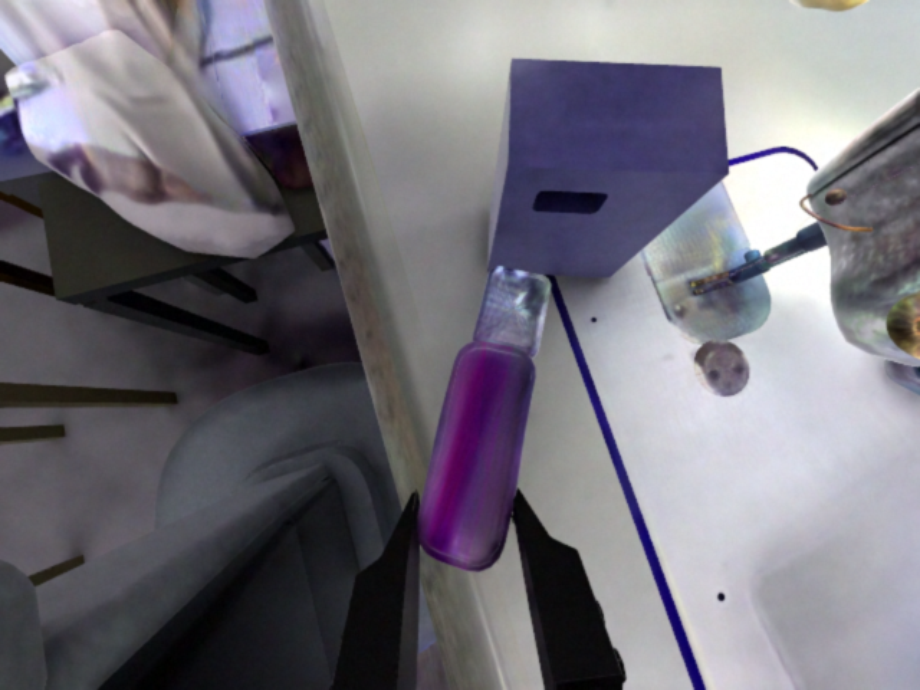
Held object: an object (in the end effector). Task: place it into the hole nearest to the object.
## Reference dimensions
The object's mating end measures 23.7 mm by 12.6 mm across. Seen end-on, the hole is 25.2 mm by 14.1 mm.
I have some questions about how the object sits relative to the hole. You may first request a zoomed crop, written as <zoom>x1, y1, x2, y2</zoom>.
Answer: <zoom>320, 100, 750, 530</zoom>
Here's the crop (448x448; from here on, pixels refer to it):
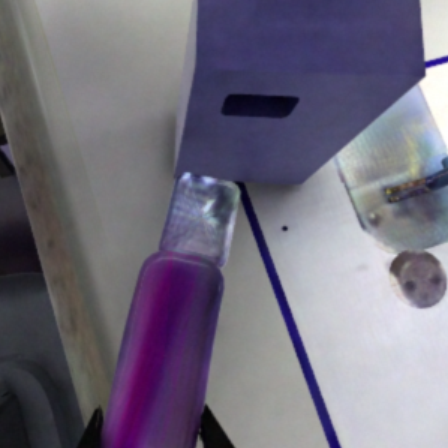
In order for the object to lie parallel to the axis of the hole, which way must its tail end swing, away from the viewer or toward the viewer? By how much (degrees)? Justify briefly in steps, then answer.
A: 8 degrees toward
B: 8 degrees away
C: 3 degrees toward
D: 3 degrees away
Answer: If it were straight, the object would be seen about 70° from end-on
It's seen about 62° from end-on
Its tail end leans 70 - 62 = 8° toward the viewer, so its leading end points away from the viewer
Answer: B
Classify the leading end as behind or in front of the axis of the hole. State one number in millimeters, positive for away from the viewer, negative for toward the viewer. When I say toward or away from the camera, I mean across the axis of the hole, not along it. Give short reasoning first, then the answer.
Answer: Leading end at [208, 182], hole at [258, 106]
Gap along the axis ≈ 26.0 mm
Pushed straight in, it lands at [209, 116]
Its miss has a component of 6.5 px away from the viewer
Scale that way ≈ 1.45 px/mm
Offset = 6.5 / 1.45 = 4.5 mm
Answer: 4.5
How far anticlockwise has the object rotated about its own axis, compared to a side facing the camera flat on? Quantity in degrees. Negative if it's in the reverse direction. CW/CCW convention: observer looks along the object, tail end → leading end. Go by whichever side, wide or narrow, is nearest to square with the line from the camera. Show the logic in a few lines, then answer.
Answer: Across its leading end, its midline runs from [179, 176] to [237, 188]
Square to the camera, that would run from [178, 176] to [237, 187]
So it's rolled about 2° clockwise
Answer: -2
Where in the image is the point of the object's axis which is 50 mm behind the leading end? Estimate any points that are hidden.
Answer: [179, 316]
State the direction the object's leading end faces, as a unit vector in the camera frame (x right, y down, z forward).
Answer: [0.23, -0.94, 0.26]
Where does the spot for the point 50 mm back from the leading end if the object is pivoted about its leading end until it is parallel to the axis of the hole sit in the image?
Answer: [204, 321]
